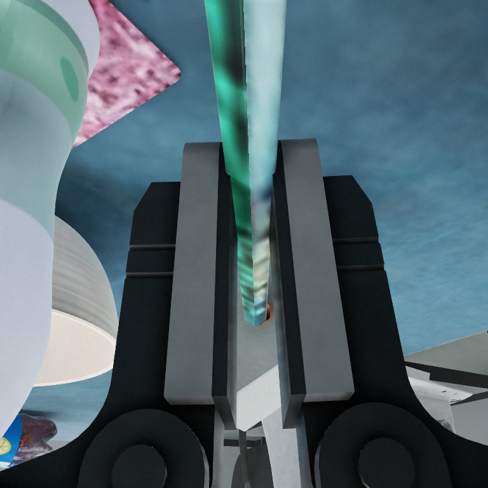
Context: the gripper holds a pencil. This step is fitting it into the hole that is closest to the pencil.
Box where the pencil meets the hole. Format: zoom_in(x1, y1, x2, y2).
zoom_in(190, 270, 290, 370)
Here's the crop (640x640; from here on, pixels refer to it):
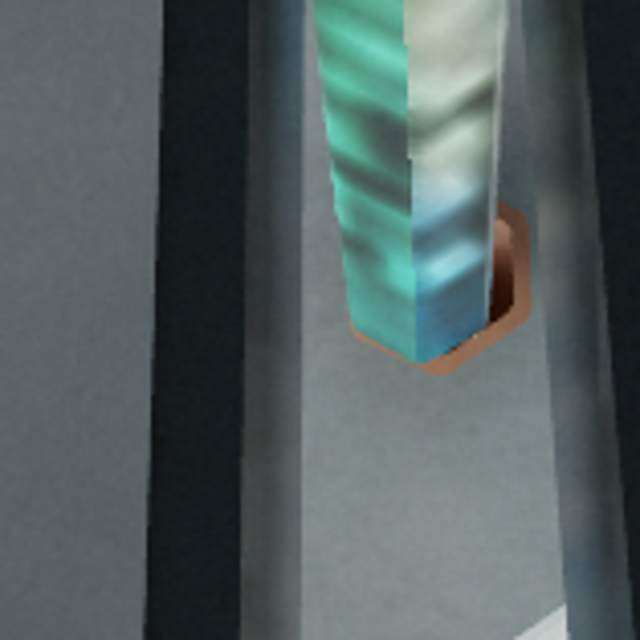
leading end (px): (419, 290)
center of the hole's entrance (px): (438, 274)
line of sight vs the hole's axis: 25 degrees
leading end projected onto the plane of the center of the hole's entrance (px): (437, 312)
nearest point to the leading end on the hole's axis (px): (421, 250)
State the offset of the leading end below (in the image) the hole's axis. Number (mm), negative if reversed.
2
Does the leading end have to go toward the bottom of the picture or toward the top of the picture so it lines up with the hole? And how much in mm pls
up, 2 mm
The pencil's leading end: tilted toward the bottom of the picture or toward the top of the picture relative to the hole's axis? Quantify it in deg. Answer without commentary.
up, 7 degrees
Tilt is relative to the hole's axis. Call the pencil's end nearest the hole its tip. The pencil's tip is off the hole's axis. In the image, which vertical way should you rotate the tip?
Down
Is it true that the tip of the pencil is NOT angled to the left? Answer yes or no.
no
